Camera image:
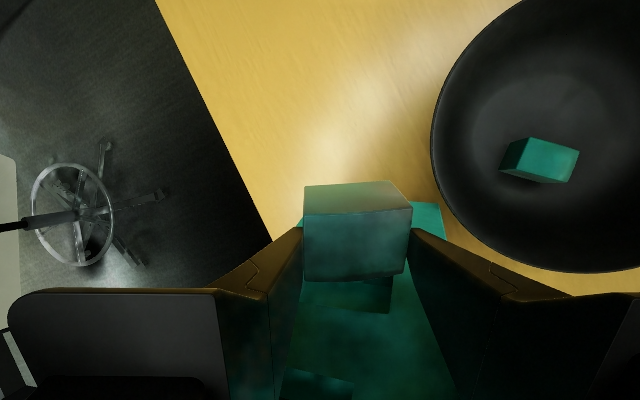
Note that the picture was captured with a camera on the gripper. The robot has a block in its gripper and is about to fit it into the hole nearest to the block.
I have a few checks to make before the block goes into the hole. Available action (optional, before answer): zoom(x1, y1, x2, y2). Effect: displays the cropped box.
zoom(270, 170, 490, 390)
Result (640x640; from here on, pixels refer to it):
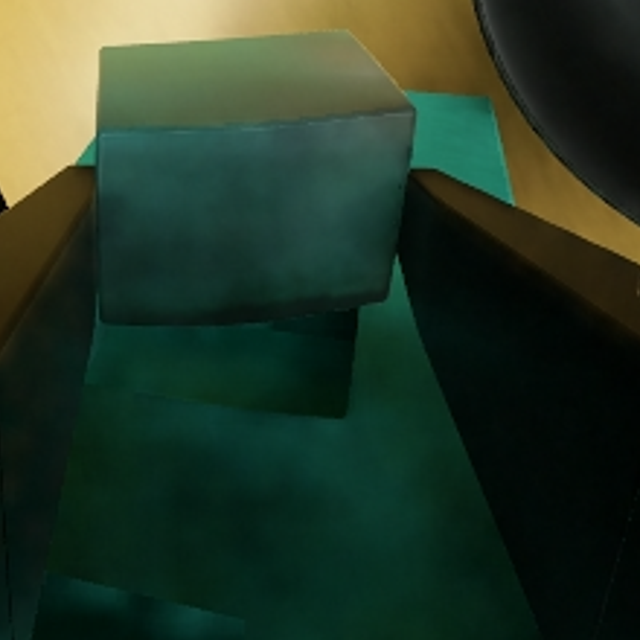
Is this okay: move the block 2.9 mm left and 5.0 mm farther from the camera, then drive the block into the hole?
Not yet. Twist the block 20 degrees clockwise, as seen from its back end. Then make that move, and slide it straight in.
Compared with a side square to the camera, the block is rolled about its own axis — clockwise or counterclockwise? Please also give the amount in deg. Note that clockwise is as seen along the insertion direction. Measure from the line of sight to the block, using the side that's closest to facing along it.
counterclockwise, 10 degrees
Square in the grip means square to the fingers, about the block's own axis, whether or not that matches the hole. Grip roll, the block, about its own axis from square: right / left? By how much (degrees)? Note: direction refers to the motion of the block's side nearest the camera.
right, 4 degrees
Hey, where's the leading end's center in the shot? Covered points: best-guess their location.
(230,257)
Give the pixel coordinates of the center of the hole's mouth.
(211,314)
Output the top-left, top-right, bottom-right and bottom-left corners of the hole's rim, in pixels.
(113,233), (363,265), (350,430), (33,373)
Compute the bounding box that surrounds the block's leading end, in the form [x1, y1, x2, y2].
[97, 196, 394, 336]
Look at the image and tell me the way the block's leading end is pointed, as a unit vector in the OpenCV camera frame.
[0.01, 0.92, 0.39]
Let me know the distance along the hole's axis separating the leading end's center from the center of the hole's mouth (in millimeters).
14.5 mm
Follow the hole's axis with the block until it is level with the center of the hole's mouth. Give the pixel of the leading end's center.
(229,335)
